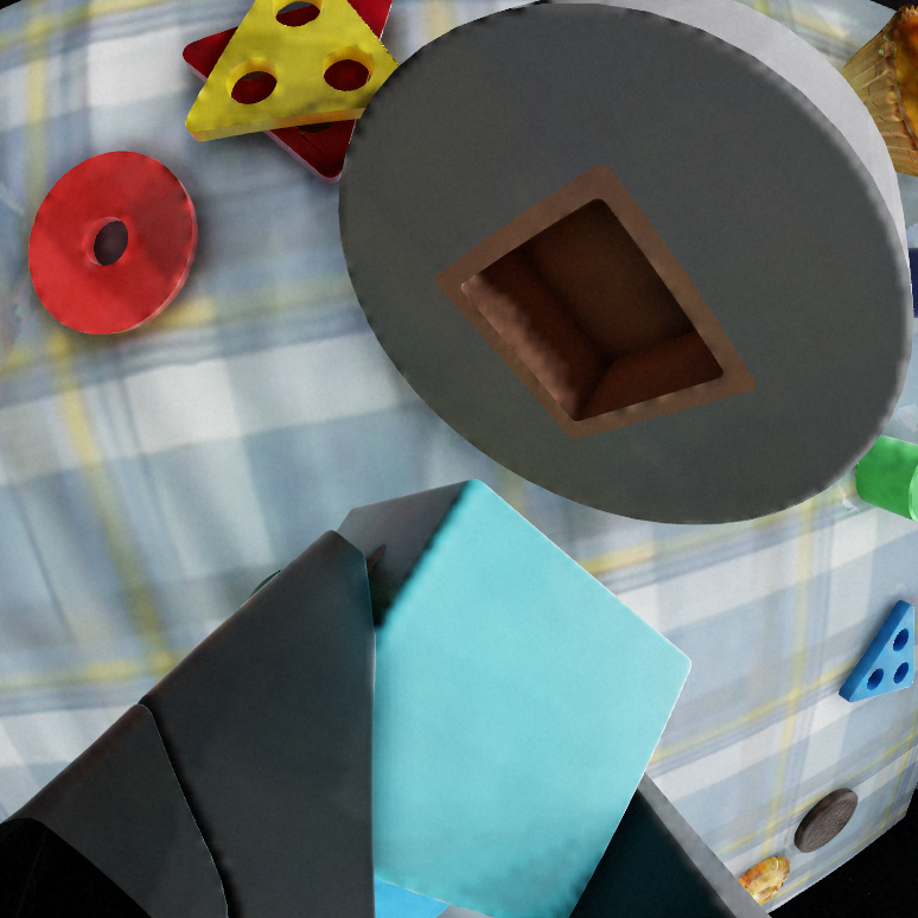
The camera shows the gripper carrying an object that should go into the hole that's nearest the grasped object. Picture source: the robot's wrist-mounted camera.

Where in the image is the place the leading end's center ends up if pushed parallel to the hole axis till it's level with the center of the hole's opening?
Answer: [645, 333]

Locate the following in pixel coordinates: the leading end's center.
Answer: [509, 578]

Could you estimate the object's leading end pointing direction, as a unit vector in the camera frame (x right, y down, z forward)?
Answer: [0.46, -0.77, 0.44]

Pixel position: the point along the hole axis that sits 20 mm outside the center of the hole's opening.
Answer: [528, 411]

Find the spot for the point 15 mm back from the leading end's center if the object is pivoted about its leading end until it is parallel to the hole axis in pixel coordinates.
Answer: [439, 702]

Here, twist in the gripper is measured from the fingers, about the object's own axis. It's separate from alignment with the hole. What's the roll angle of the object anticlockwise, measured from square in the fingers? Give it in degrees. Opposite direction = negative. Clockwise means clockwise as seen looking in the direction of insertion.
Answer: +2

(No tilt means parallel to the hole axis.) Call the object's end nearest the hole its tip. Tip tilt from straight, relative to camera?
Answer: 7° toward the camera.

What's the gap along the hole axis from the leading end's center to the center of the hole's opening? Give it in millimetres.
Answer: 44.0 mm

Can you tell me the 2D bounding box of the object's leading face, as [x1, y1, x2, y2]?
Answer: [352, 470, 699, 660]

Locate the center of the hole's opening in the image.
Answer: [585, 326]

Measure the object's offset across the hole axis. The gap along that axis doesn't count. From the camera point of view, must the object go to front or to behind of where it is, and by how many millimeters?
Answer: To behind, 5.1 mm

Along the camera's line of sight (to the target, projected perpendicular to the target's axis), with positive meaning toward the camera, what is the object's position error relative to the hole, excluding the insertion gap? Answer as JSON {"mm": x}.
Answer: {"mm": 5.1}

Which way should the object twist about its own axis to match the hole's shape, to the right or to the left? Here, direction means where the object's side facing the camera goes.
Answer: Right

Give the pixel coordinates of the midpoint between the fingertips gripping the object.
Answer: [428, 660]

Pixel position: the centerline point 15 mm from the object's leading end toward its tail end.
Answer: [438, 703]

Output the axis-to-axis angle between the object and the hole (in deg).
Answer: 7
